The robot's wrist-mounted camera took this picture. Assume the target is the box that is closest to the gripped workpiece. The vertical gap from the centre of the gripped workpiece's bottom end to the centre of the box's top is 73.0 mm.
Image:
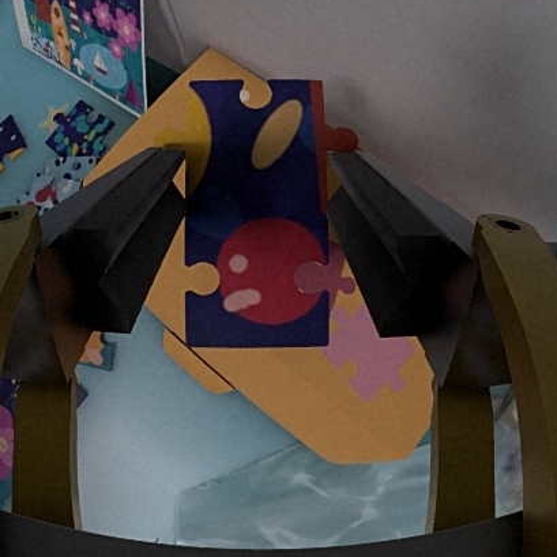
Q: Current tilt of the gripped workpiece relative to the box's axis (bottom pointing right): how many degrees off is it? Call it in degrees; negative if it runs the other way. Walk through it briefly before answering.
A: Bottom at (256, 208)
10 mm back along its center line: (256, 204)
If it were straight, that would be at (253, 199)
The difference has a component of 2.4 px right
At about 3.37 px/mm, that's 2.4 / 3.37 = 0.7 mm
Its top leans asin(0.7 / 10) = 4° that way, so its bottom points left
Answer: -4
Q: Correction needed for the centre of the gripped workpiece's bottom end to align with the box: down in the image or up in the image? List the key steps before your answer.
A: Bottom at (256, 208), box at (302, 233)
Gap along the axis ≈ 73.0 mm
Pushed straight on, it lands at (267, 248)
Its miss has a component of 15.0 px down in the image
Scale that way ≈ 1.98 px/mm
Offset = 15.0 / 1.98 = 7.6 mm
Answer: Up
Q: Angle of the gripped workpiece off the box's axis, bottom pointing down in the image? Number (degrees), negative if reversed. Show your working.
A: Bottom at (256, 208)
10 mm back along its center line: (256, 204)
If it were straight, that would be at (253, 199)
The difference has a component of 4.7 px down in the image
At about 3.23 px/mm, that's 4.7 / 3.23 = 1.5 mm
Its top leans asin(1.5 / 10) = 9° that way, so its bottom points up in the image
Answer: -9
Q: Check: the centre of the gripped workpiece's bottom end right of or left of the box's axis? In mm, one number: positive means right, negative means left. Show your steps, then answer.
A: Bottom at (256, 208), box at (302, 233)
Gap along the axis ≈ 73.0 mm
Pushed straight on, it lands at (267, 248)
Its miss has a component of 35.5 px left
Scale that way ≈ 2.02 px/mm
Offset = 35.5 / 2.02 = 17.6 mm
Answer: -17.6
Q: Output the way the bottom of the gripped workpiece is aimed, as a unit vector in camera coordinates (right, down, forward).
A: [-0.01, 0.07, 1.00]
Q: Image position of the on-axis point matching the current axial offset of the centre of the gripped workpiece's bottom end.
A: (310, 185)
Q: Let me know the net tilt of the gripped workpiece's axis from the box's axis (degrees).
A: 9
